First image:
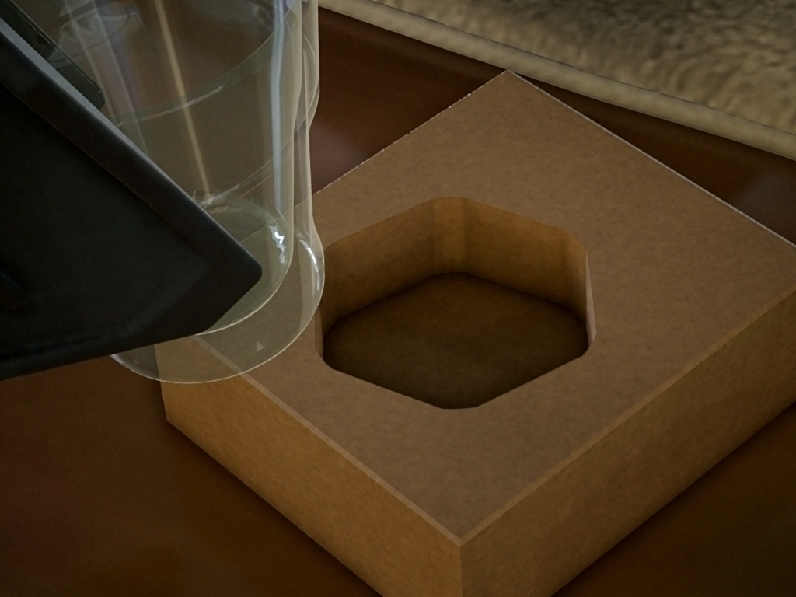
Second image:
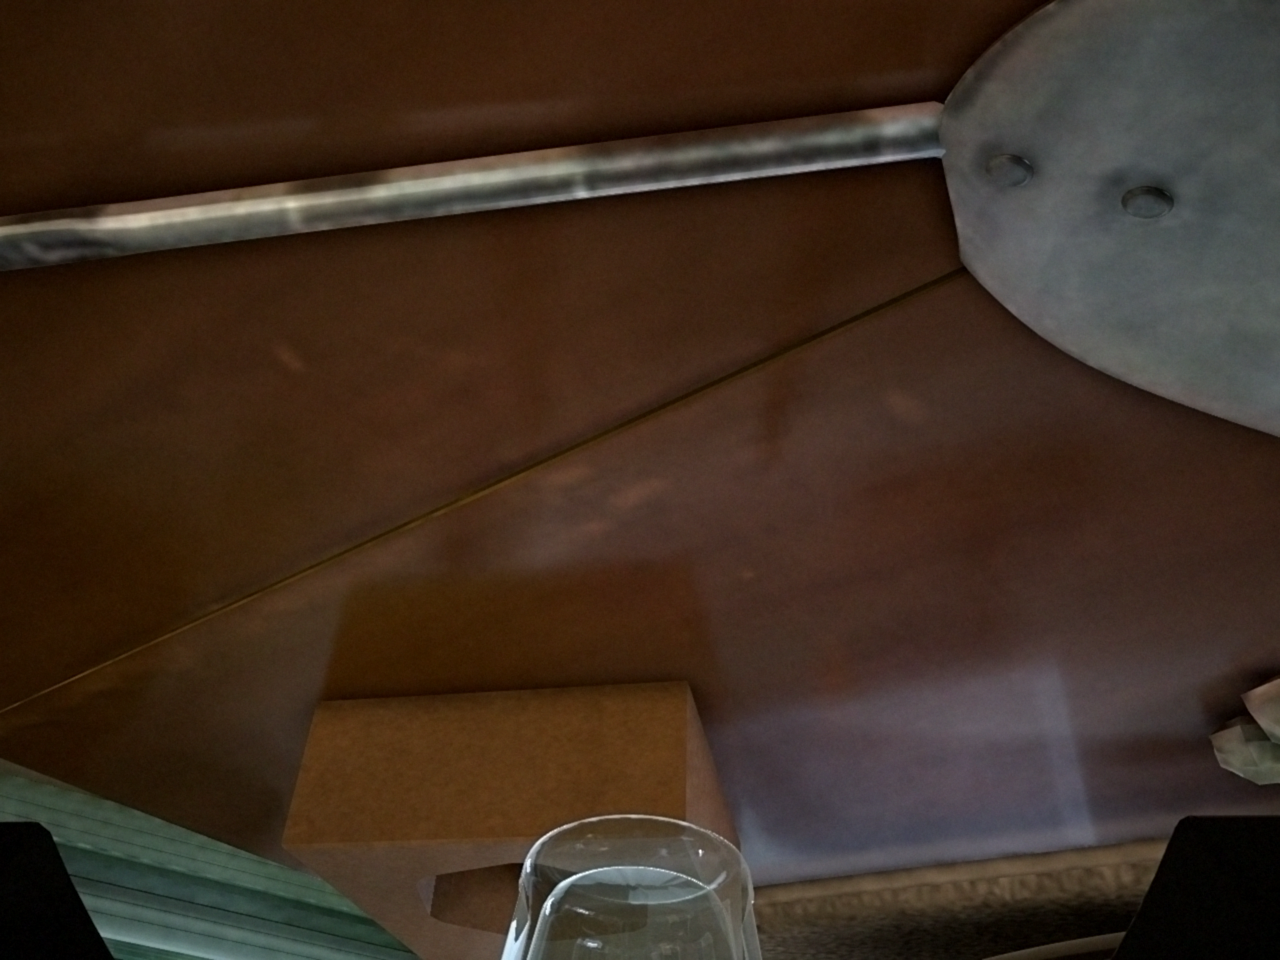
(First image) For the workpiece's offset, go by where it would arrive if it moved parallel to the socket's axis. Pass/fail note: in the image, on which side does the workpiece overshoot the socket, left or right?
Left
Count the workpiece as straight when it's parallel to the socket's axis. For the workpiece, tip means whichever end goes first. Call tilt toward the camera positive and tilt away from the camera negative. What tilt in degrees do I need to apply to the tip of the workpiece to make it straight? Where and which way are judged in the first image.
+3.0°
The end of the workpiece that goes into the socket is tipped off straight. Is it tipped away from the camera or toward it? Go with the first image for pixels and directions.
away
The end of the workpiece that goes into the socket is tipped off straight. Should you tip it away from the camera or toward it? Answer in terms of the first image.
toward
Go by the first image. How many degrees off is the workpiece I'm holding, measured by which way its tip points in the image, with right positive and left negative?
5.6°
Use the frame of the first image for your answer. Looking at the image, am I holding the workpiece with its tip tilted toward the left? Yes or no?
No
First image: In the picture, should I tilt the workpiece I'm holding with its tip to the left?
Yes
